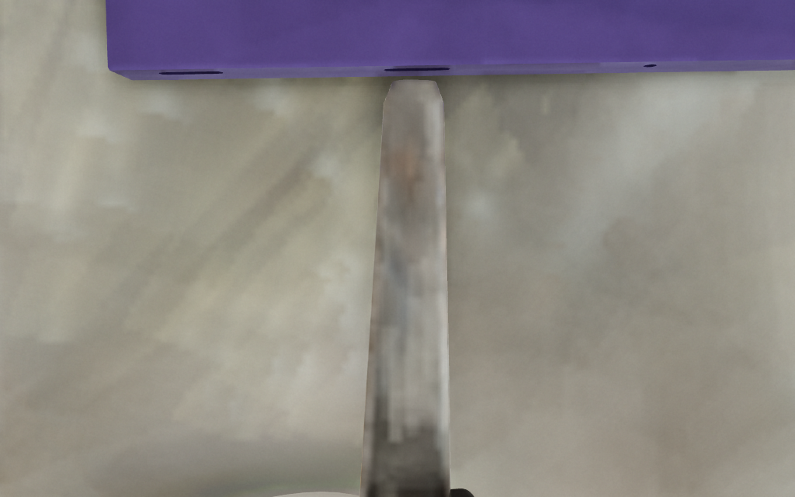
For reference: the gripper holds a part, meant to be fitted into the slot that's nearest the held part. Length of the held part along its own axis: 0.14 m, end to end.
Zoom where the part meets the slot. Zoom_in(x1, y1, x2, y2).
zoom_in(270, 10, 560, 300)
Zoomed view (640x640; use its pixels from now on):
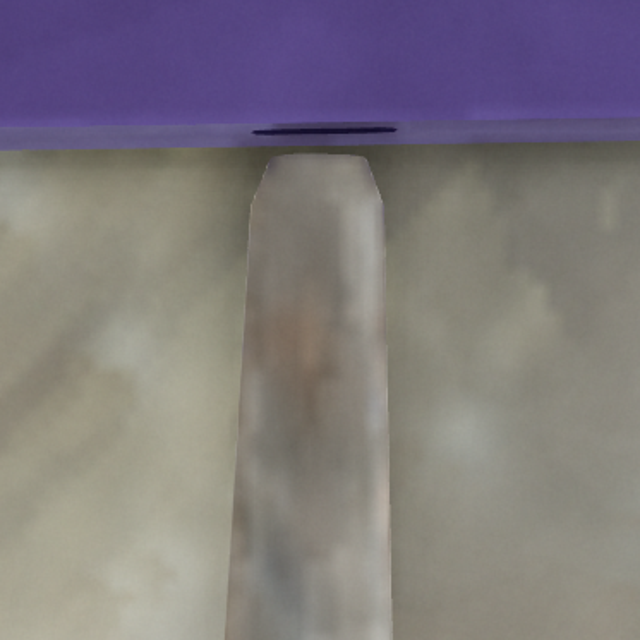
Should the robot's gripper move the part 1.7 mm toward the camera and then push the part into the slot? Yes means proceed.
No. That move goes the wrong way. Tilt the part's rear end 11° away from the camera, pivoting on its leading end. Move the part 1.7 mm away from the camera. Then guide it straight in.
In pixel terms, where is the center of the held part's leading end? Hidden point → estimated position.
(318,156)
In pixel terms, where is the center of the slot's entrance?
(324,131)
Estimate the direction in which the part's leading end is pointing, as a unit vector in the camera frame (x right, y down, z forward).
[0.02, -0.99, 0.13]
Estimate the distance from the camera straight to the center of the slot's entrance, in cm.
12.6 cm
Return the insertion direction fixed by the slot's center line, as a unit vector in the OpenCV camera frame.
[-0.01, -1.00, -0.06]
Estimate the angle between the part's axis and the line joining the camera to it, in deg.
69°
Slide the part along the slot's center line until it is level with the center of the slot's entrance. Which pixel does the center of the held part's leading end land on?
(318,127)
